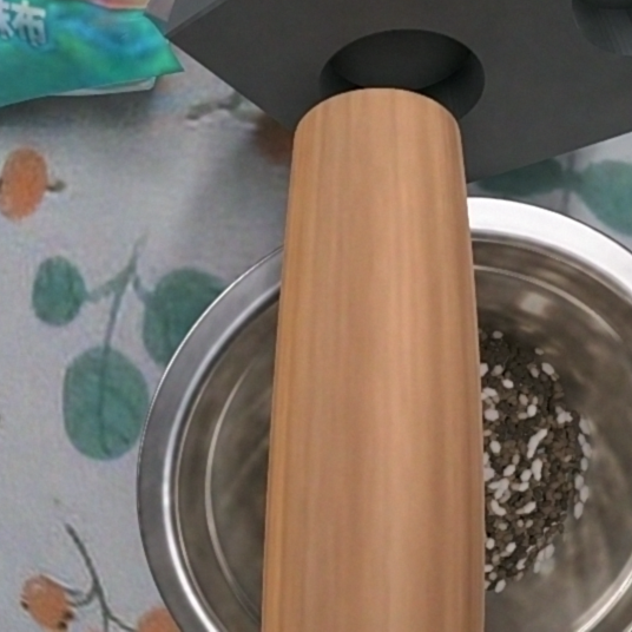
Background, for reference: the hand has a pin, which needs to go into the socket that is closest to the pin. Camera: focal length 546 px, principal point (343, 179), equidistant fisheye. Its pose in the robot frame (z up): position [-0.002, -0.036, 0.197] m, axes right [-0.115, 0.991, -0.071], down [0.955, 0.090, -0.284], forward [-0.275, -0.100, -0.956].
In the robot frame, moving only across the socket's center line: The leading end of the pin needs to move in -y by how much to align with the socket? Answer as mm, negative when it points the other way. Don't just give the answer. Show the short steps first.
Move right ≈ 4.4 mm, along [-0.13, 0.99, 0.03]
Move away from the camera ≈ -1.0 mm, along [0.23, 0.06, -0.97]
y: 4.4 × 0.99 + -1.0 × 0.06 = 4.3 mm
Answer: -4.3
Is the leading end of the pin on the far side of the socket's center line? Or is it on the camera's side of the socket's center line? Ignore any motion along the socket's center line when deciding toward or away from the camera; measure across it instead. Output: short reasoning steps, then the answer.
Leading end at (377, 137), socket at (402, 89)
Gap along the axis ≈ 8.9 mm
Pushed straight in, it lands at (376, 94)
Its miss has a component of 3.8 px away from the camera
Scale that way ≈ 3.76 px/mm
Offset = 3.8 / 3.76 = 1.0 mm
Answer: Far side
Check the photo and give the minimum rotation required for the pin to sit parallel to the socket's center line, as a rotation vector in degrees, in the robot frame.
[0, 0, 0]
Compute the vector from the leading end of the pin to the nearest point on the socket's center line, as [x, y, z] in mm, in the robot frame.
[-0.8, 4.4, 1.1]
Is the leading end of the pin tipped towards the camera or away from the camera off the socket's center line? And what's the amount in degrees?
0 degrees
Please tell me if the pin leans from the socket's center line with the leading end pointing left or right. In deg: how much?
Right, 1 degree
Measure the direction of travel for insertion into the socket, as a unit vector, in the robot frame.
[-0.96, -0.12, -0.24]
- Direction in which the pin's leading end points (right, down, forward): [0.02, -0.86, 0.50]
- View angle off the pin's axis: 56 degrees
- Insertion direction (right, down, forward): [0.01, -0.86, 0.50]
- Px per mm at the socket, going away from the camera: 3.8
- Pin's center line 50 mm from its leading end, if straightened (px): (382, 471)
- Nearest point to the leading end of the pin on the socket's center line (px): (405, 133)
